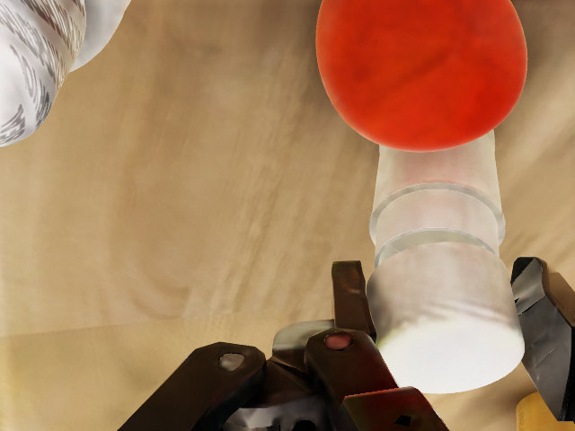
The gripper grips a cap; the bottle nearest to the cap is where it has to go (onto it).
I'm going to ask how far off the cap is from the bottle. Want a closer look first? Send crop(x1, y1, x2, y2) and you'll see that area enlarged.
crop(330, 190, 560, 420)
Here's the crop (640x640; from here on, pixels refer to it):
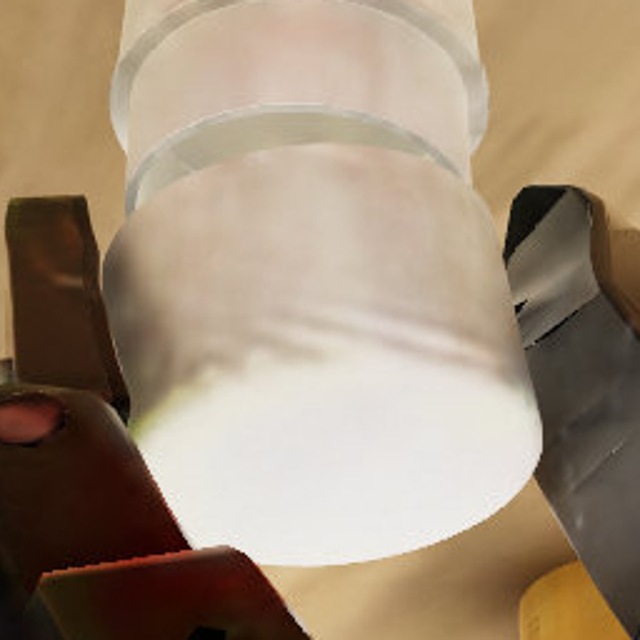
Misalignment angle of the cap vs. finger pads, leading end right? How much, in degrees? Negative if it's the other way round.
-1
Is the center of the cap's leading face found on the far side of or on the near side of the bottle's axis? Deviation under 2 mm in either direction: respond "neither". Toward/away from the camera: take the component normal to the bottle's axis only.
neither
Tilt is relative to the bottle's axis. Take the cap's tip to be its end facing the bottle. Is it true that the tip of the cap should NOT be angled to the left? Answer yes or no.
yes
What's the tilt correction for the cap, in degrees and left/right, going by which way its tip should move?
9° right
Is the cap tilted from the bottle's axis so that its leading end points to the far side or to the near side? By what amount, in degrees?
near side, 2 degrees
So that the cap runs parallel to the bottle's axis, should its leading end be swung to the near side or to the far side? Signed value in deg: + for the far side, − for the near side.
+2
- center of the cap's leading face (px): (296, 266)
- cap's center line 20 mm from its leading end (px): (333, 477)
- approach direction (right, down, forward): [0.16, -0.73, 0.66]
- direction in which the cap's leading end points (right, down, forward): [0.00, -0.75, 0.66]
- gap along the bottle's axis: 5.3 mm
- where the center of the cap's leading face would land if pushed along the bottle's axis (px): (297, 216)
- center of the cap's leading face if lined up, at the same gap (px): (293, 268)
